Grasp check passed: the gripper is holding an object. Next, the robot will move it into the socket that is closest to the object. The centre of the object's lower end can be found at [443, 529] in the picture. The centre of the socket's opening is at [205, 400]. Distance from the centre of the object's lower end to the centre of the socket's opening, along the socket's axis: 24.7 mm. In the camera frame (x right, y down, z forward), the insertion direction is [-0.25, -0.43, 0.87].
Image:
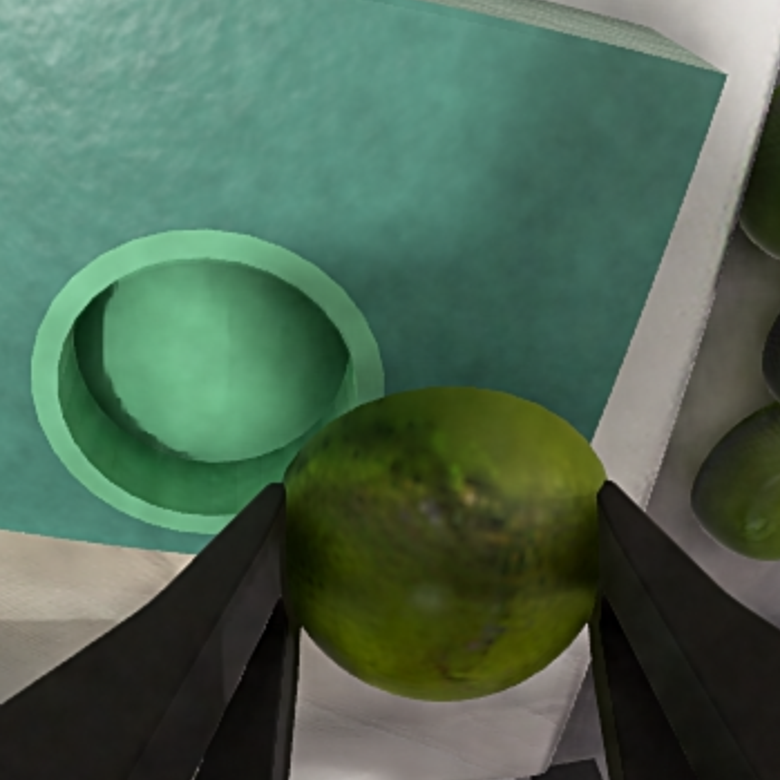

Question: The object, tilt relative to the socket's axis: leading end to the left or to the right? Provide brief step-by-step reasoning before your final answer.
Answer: Leading end at [443, 529]
20 mm back along its center line: [451, 644]
If it were straight, that would be at [474, 646]
The difference has a component of 23.0 px to the left
At about 8.63 px/mm, that's 23.0 / 8.63 = 2.7 mm
Its rear end leans asin(2.7 / 20) = 8° that way, so its leading end points to the right
Answer: Right
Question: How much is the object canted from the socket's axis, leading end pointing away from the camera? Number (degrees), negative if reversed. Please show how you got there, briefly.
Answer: Leading end at [443, 529]
20 mm back along its center line: [451, 644]
If it were straight, that would be at [474, 646]
The difference has a component of 4.2 px nearer to the camera
At about 5.12 px/mm, that's 4.2 / 5.12 = 0.8 mm
Its rear end leans asin(0.8 / 20) = 2° that way, so its leading end points further from the camera
Answer: 2
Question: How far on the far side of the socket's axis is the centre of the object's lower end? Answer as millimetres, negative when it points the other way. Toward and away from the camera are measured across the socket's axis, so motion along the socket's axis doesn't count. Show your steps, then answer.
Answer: Leading end at [443, 529], socket at [205, 400]
Gap along the axis ≈ 24.7 mm
Pushed straight in, it lands at [414, 417]
Its miss has a component of 31.2 px further from the camera
Scale that way ≈ 5.32 px/mm
Offset = 31.2 / 5.32 = 5.9 mm
Answer: 5.9
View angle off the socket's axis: 37°
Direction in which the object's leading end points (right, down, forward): [-0.12, -0.40, 0.91]
